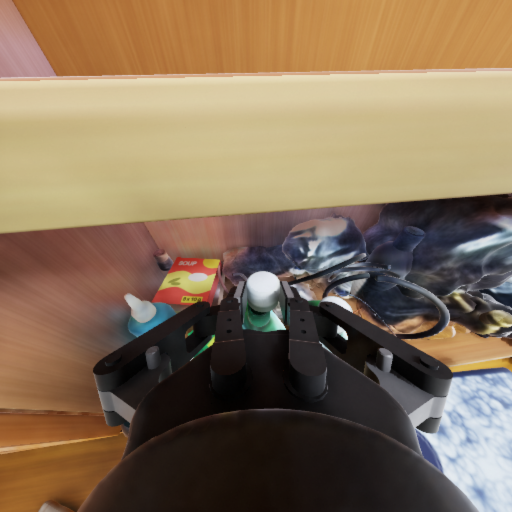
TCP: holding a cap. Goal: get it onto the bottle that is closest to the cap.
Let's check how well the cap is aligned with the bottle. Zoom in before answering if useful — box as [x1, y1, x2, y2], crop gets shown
[200, 250, 300, 350]
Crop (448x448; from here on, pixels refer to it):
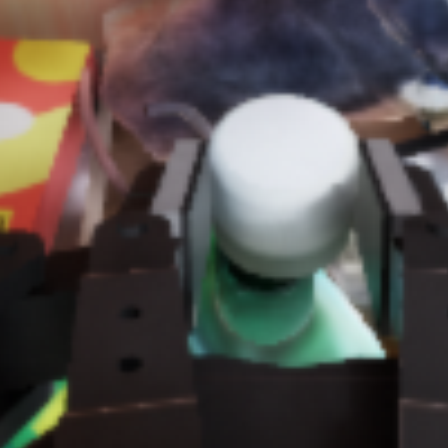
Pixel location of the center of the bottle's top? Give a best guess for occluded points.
[265, 251]
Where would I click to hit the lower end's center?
[282, 217]
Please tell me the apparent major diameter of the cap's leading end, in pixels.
141
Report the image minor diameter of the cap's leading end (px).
114
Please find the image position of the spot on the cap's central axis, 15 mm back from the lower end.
[282, 171]
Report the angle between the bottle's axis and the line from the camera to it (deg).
28
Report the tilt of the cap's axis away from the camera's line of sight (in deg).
38
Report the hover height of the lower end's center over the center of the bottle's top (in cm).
0.2
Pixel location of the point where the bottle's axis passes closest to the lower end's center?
[264, 246]
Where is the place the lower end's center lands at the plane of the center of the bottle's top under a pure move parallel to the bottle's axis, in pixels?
[282, 222]
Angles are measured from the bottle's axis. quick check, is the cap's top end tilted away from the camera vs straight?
yes
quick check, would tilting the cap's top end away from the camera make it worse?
yes
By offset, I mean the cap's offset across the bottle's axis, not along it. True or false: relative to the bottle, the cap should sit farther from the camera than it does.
False
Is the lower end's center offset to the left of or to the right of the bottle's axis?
right
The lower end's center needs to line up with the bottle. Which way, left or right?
left
